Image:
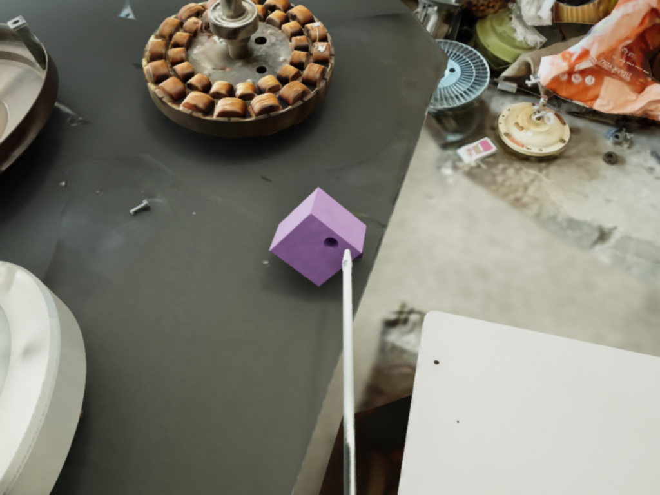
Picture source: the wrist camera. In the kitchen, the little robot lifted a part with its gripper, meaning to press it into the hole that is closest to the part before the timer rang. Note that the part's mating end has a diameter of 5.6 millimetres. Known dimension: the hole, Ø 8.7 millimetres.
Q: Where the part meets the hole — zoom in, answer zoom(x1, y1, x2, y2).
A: zoom(300, 210, 400, 310)
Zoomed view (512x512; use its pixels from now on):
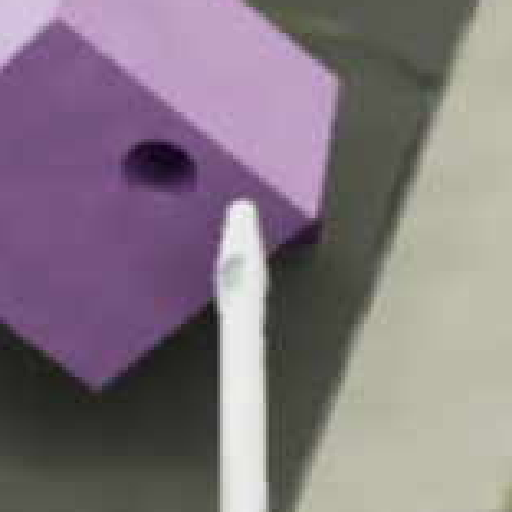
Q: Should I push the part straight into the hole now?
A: No. Swing the part's tail end 7 degrees to the left, pivoting on its leading end. Shift the part 10.0 mm to the left and 4.1 mm away from the viewer. Then slide it straight in.
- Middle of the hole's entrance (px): [159, 171]
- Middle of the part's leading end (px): [242, 211]
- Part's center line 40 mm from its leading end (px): [245, 464]
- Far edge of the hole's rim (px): [153, 200]
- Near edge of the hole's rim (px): [165, 141]
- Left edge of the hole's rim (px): [121, 162]
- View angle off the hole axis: 39 degrees
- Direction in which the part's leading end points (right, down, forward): [0.02, -0.61, 0.79]
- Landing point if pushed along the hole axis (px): [251, 162]
